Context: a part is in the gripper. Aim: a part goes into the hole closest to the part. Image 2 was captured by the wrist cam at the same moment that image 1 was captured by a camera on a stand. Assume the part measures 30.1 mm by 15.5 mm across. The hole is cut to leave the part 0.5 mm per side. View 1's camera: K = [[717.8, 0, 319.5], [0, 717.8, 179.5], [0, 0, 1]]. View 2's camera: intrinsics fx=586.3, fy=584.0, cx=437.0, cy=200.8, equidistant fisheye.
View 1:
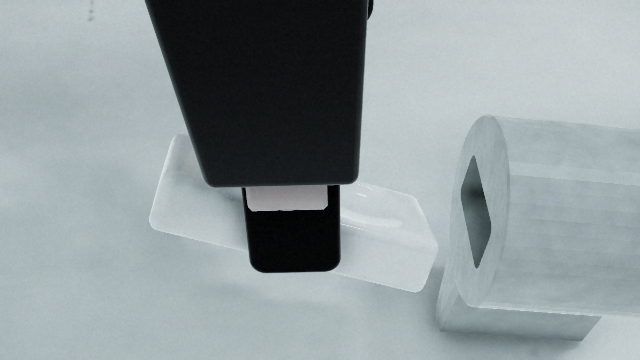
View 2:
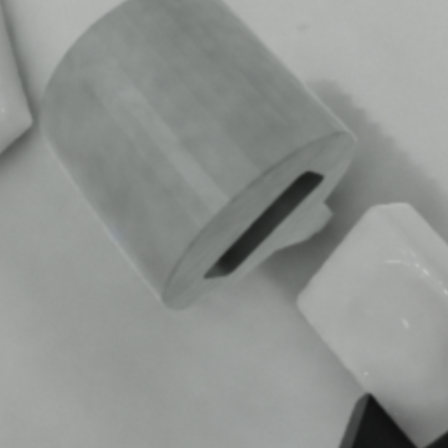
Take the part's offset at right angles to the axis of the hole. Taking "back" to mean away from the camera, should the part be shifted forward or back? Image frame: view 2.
forward
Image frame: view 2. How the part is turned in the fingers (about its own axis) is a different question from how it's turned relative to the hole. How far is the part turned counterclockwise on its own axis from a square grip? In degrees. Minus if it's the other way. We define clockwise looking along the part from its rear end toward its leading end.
12
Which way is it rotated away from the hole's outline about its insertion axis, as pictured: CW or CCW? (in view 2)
CCW
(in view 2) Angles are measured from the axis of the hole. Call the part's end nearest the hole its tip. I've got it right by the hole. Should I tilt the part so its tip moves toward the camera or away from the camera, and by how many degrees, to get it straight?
Tip toward the camera, 12°
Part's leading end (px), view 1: (420, 243)
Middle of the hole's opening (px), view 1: (474, 209)
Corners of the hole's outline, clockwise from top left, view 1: (473, 150), (493, 230), (476, 273), (459, 192)
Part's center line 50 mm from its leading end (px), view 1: (240, 197)
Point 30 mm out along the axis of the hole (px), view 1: (365, 200)
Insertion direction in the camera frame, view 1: [0.99, 0.08, 0.07]
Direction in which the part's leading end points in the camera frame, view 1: [0.94, 0.26, 0.21]
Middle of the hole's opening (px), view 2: (264, 226)
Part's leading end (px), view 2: (347, 249)
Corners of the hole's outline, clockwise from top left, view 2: (306, 168), (326, 176), (230, 275), (198, 280)
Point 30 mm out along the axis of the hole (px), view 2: (365, 335)
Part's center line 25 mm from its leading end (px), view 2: (425, 339)
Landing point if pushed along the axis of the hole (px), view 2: (301, 199)
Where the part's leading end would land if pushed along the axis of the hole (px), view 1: (473, 248)
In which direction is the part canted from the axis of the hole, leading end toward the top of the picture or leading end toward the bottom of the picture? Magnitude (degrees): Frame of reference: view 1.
Down, 10 degrees
